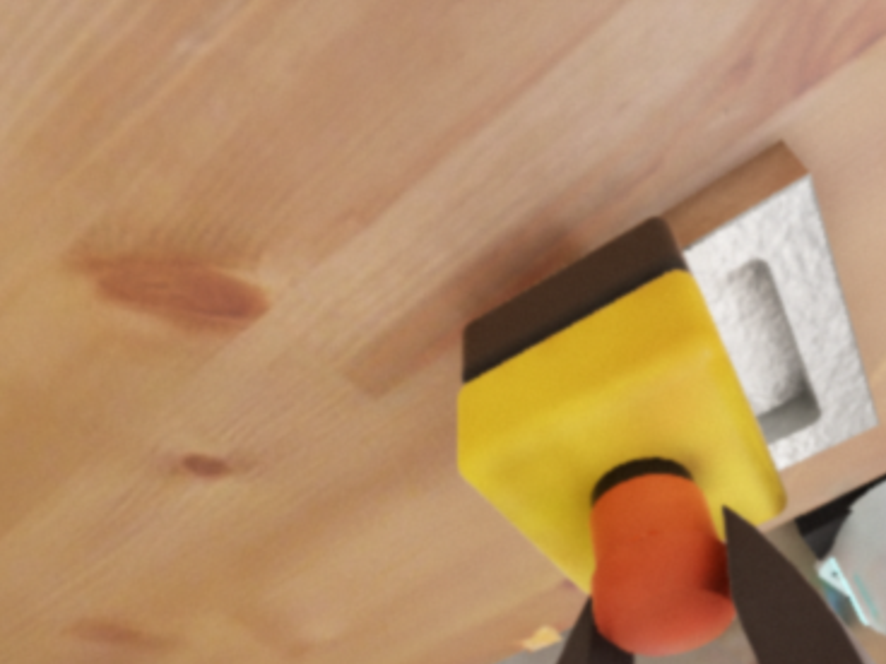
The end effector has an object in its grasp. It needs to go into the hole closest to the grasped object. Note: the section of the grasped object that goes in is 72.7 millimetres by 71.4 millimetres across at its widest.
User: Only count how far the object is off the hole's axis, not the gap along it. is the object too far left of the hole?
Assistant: yes

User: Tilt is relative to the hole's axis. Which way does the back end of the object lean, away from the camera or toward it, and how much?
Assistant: Away from the camera, 5.1 degrees.

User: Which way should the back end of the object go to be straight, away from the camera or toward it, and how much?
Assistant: Toward the camera, 5.1 degrees.

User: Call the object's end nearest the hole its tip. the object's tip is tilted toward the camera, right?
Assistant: yes

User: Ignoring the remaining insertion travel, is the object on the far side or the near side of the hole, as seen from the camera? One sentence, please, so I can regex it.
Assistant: It is on the near side.
